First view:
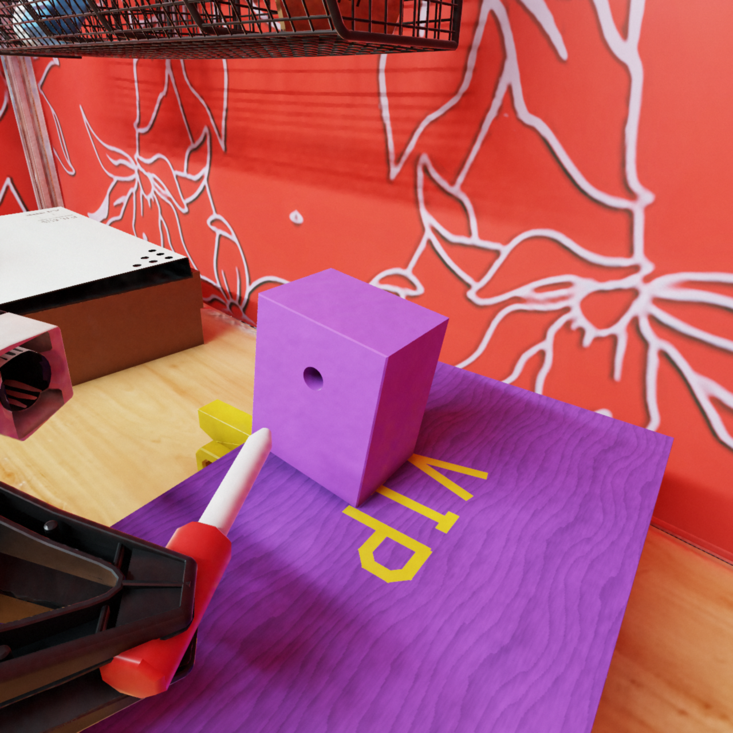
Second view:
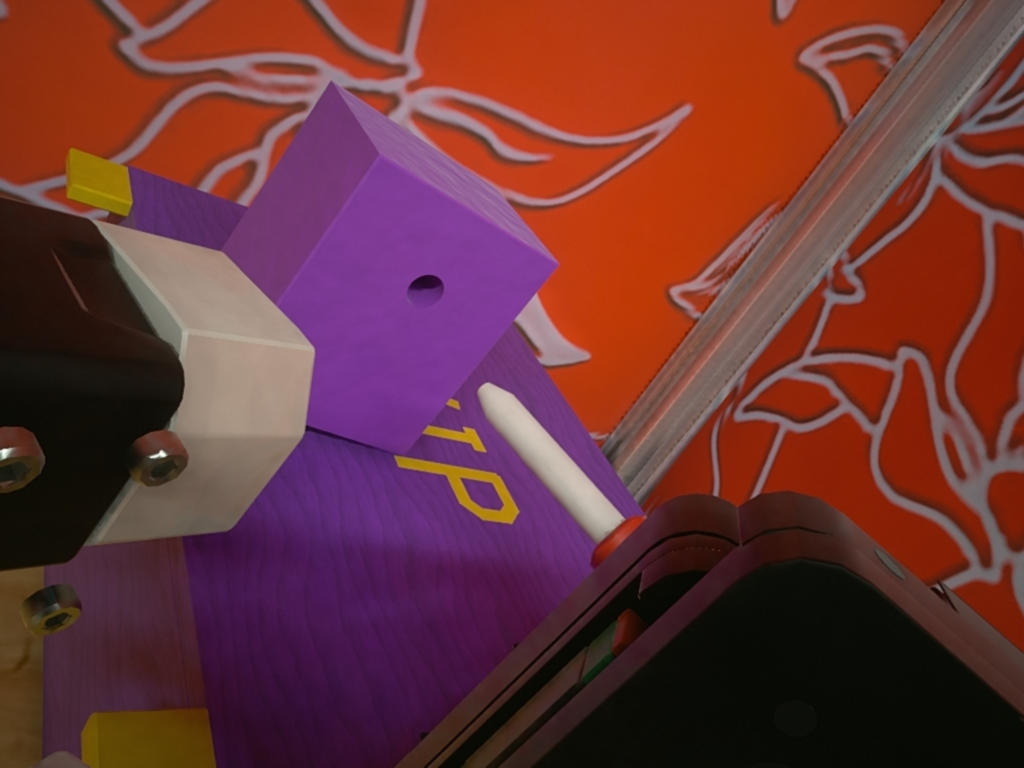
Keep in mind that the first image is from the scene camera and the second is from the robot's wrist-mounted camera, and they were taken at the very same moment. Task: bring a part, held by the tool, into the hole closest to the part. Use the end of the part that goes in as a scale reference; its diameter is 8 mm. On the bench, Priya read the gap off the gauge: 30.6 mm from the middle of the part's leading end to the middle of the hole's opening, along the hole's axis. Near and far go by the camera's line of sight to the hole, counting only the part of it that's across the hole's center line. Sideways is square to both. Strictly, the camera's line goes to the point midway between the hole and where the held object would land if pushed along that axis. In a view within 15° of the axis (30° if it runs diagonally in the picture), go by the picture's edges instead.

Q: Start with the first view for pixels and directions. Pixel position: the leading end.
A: (266, 431)
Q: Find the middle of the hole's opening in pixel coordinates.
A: (313, 378)
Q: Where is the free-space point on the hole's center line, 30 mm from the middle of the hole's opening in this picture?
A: (253, 413)
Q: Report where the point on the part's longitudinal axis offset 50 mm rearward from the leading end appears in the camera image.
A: (194, 561)
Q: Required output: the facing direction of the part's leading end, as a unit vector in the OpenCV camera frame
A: [0.18, -0.51, 0.84]
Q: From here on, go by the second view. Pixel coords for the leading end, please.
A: (482, 387)
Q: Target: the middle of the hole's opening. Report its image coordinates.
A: (425, 291)
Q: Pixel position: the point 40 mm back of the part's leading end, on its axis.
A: (602, 523)
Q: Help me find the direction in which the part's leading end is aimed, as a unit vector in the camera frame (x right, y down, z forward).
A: [-0.63, -0.70, 0.34]
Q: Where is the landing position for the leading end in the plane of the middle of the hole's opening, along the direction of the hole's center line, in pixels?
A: (438, 311)
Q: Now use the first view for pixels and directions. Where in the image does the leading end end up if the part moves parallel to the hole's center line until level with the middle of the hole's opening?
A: (326, 394)
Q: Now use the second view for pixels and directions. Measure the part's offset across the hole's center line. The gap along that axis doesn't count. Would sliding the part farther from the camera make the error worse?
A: Yes
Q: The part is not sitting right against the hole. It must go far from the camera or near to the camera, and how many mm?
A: Near to the camera, by 7 mm.
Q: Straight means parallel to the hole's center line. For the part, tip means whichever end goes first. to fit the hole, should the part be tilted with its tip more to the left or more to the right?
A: right
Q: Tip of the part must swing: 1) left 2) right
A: 2
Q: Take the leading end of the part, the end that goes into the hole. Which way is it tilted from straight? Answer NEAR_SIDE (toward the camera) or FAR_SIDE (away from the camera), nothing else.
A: NEAR_SIDE
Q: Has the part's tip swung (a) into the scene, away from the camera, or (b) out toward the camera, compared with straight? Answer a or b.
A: b
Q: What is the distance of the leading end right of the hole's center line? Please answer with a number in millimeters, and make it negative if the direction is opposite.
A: 0
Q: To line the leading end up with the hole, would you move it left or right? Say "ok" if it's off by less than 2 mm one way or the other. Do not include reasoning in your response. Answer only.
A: ok
